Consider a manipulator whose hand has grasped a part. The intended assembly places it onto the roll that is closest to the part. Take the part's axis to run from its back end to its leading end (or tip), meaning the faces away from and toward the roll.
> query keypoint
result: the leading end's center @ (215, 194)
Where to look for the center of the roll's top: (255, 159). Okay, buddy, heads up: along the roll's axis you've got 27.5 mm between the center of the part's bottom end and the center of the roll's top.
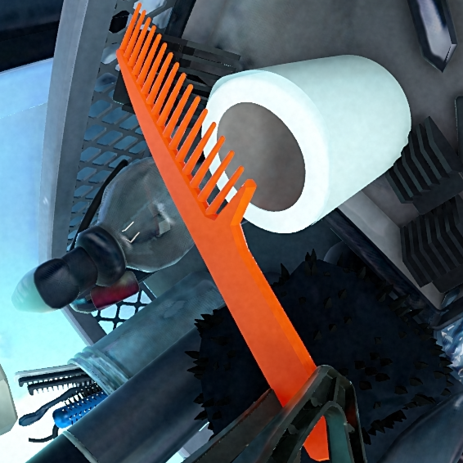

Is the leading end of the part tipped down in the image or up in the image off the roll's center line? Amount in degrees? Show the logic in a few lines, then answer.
Leading end at (215, 194)
10 mm back along its center line: (192, 198)
If it were straight, that would be at (195, 205)
The difference has a component of 7.3 px up in the image
At about 2.89 px/mm, that's 7.3 / 2.89 = 2.5 mm
Its back end leans asin(2.5 / 10) = 14° that way, so its leading end points down in the image
Answer: down, 14 degrees

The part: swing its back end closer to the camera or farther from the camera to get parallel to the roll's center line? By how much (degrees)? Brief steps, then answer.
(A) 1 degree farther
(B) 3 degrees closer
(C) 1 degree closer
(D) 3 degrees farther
Leading end at (215, 194)
10 mm back along its center line: (192, 198)
If it were straight, that would be at (195, 205)
The difference has a component of 1.0 px farther from the camera
At about 1.69 px/mm, that's 1.0 / 1.69 = 0.6 mm
Its back end leans asin(0.6 / 10) = 3° that way, so its leading end points closer to the camera
Answer: B
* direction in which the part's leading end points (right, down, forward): [0.73, -0.20, 0.66]
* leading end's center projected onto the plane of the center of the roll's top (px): (263, 170)
